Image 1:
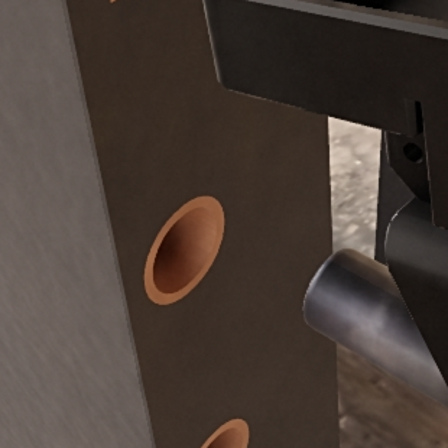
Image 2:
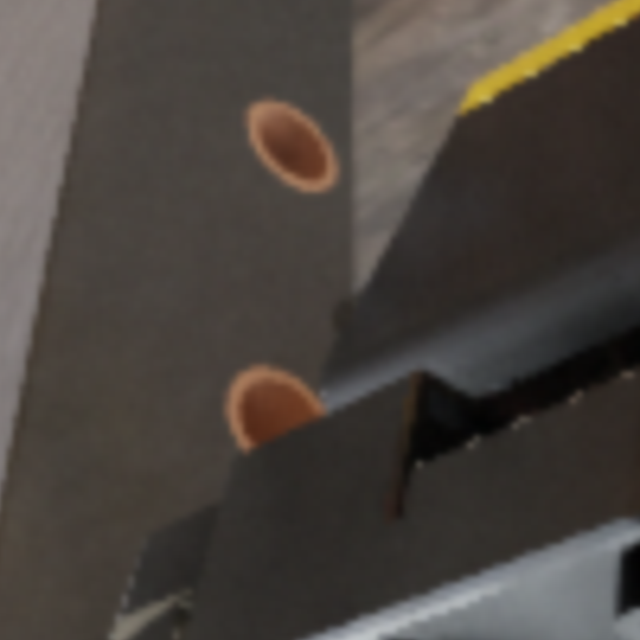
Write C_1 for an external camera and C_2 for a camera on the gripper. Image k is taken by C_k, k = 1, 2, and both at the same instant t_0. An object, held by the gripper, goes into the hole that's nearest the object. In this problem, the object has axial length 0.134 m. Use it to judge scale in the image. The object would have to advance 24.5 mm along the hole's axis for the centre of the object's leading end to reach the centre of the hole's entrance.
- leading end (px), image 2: (368, 338)
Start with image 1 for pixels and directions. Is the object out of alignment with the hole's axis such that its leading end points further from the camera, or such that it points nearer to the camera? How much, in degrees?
1° nearer
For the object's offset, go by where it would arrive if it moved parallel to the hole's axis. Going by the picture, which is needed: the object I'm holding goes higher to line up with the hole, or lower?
lower
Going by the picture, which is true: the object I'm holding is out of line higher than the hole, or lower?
higher
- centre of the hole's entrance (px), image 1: (185, 250)
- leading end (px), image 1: (327, 285)
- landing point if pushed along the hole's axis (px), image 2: (249, 422)
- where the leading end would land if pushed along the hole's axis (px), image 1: (207, 221)
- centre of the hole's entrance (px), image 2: (283, 424)
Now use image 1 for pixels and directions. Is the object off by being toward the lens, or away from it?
Away from the lens, 1.8 mm.
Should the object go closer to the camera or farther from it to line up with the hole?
Closer
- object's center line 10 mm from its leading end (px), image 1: (381, 314)
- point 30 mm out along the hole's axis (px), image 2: (427, 324)
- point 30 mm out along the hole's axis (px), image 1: (333, 333)
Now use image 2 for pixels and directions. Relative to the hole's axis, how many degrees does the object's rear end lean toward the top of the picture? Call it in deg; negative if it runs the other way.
1
